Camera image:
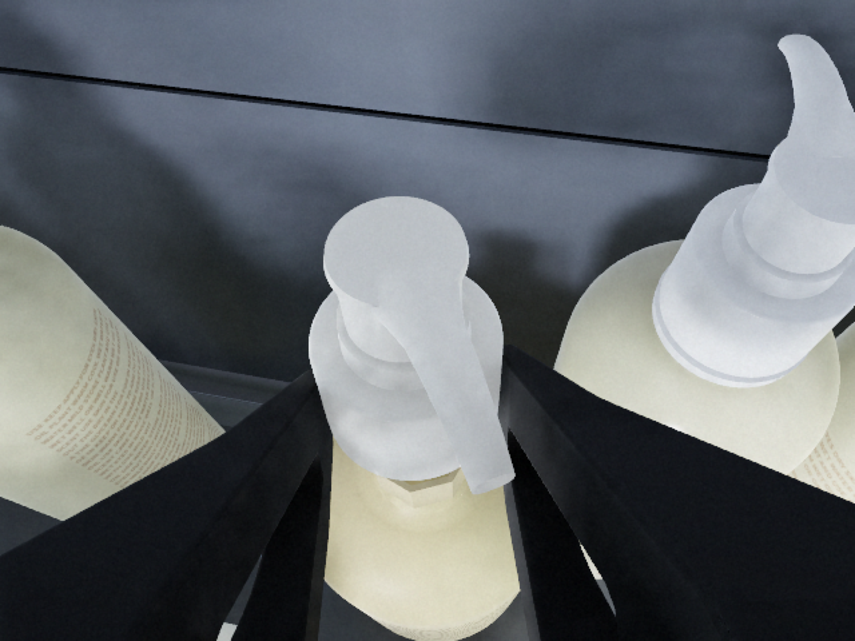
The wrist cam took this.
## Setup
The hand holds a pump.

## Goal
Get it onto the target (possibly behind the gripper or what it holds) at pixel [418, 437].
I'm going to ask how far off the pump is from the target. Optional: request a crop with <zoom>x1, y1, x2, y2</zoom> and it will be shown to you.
<zoom>210, 111, 740, 641</zoom>
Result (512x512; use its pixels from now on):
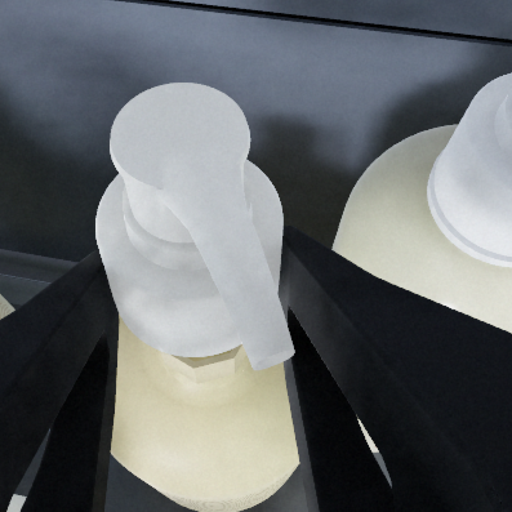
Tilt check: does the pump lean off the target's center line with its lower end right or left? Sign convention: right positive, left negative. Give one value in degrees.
-1
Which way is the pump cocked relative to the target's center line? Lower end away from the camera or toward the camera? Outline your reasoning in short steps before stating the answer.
If it were straight, the pump would be seen about 21° from end-on
It's seen about 28° from end-on
Its top leans 28 - 21 = 7° away from the camera, so its lower end points toward the camera
So: Toward
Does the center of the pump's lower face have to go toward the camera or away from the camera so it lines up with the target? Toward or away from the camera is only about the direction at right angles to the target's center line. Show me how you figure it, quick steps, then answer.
Lower end at (195, 277), target at (201, 315)
Gap along the axis ≈ 36.5 mm
Pushed straight on, it lands at (205, 335)
Its miss has a component of 20.0 px toward the camera
Scale that way ≈ 4.29 px/mm
Offset = 20.0 / 4.29 = 4.7 mm
So: Away
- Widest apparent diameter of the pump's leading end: 166 px
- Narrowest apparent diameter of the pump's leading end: 148 px
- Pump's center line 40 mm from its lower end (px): (178, 130)
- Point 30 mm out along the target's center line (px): (193, 267)
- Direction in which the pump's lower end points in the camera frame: [0.04, 0.56, 0.83]
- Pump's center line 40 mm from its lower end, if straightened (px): (176, 162)
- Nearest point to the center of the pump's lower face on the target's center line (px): (191, 253)
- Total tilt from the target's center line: 7°
